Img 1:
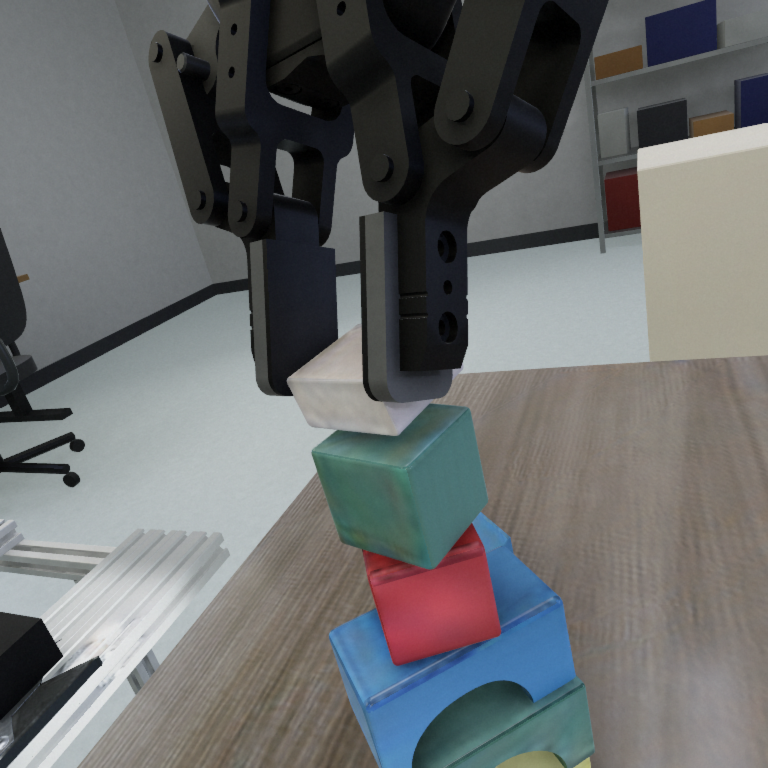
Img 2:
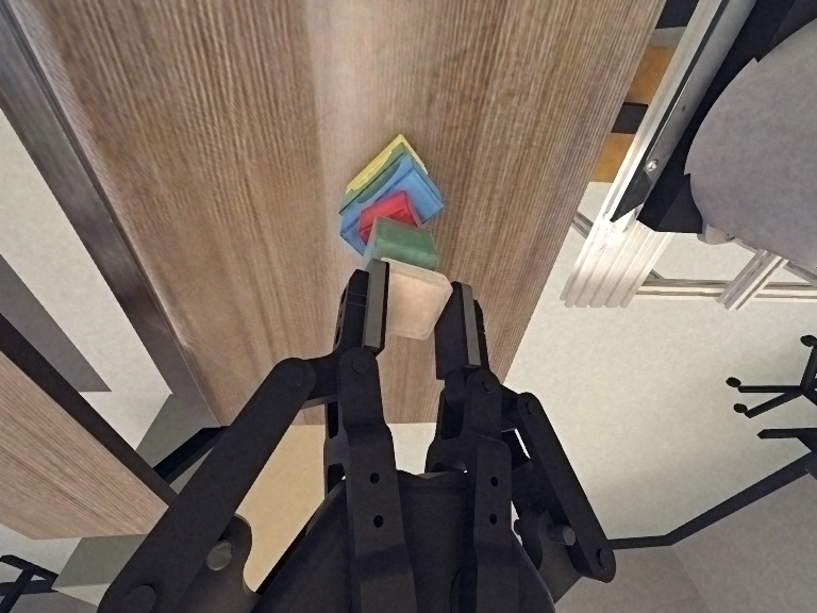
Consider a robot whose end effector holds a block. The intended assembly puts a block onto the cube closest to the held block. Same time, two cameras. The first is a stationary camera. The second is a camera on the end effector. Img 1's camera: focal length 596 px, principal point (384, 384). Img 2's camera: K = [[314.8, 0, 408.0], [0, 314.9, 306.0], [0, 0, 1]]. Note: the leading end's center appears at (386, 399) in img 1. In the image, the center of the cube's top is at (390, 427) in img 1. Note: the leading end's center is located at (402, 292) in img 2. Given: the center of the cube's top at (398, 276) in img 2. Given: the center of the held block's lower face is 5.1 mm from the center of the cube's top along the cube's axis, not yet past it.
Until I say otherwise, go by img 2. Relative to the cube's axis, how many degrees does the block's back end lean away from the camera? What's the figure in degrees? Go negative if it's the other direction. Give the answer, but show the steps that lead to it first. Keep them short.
If it were straight, the block would be seen about 36° from end-on
It's seen about 32° from end-on
Its back end leans 36 - 32 = 4° nearer to the camera, so its leading end points further from the camera
So: -4

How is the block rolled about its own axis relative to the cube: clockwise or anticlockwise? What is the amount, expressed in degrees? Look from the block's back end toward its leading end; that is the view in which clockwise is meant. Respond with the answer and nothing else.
clockwise, 3 degrees

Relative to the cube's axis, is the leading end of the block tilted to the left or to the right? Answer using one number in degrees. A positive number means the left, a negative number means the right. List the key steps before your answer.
Leading end at (402, 292)
10 mm back along its center line: (406, 303)
If it were straight, that would be at (403, 305)
The difference has a component of 2.7 px to the right
At about 2.3 px/mm, that's 2.7 / 2.3 = 1.2 mm
Its back end leans asin(1.2 / 10) = 7° that way, so its leading end points to the left
So: 7

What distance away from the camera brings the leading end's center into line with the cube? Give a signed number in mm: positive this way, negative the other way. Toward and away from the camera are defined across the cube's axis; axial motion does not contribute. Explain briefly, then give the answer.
Img 2: leading end at (402, 292), cube at (398, 276)
Img 1: leading end at (386, 399), cube at (390, 427)
Let g be the gap along the axis, d the offset away from img 2's camera, and s the offset to the right in img 2
s ≈ 0.9 mm
In img 2 it looks 7.4 mm out along the axis: 0.55 g + 0.84 d = 7.4
In img 1 it looks 7.0 mm out along the axis: 0.9 g + 0.42 d + 0.14 s = 7.0
Solving: g = 5.1 mm, d = 5.5 mm
So: -5.5
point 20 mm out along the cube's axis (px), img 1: (370, 352)
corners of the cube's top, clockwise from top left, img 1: (305, 450), (377, 395), (473, 404), (406, 468)
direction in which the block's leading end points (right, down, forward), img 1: [0.35, 0.84, 0.41]
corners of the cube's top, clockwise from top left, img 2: (375, 239), (441, 258), (417, 307), (358, 293)
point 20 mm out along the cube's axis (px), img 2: (401, 302)
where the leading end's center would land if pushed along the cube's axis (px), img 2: (401, 285)
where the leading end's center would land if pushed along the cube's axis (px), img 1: (391, 417)
